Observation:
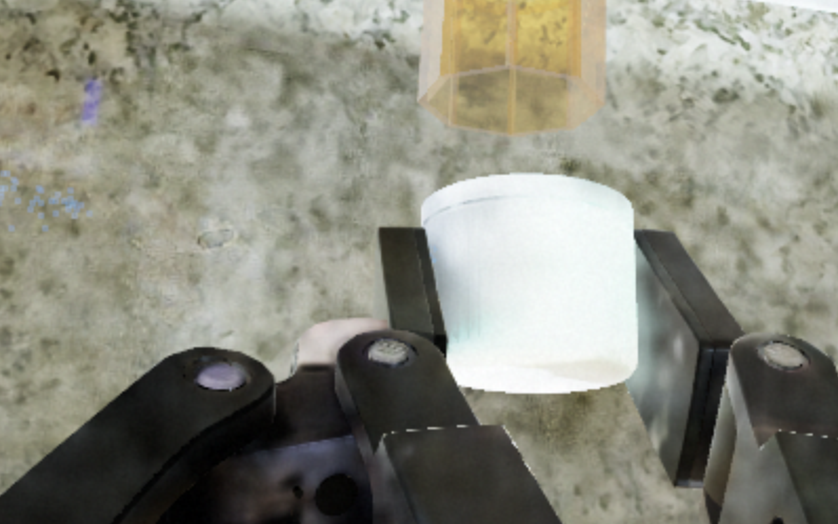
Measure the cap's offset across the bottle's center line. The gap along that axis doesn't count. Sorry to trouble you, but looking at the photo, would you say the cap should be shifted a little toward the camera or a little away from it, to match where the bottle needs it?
toward
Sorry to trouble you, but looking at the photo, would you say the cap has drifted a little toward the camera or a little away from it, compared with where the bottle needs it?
away
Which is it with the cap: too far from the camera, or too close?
Too far from the camera, 12.0 mm.
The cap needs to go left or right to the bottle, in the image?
Left
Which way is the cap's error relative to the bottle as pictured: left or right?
Right
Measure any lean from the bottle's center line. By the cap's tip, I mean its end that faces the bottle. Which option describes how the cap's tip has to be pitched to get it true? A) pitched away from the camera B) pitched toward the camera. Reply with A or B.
B
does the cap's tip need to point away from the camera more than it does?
no
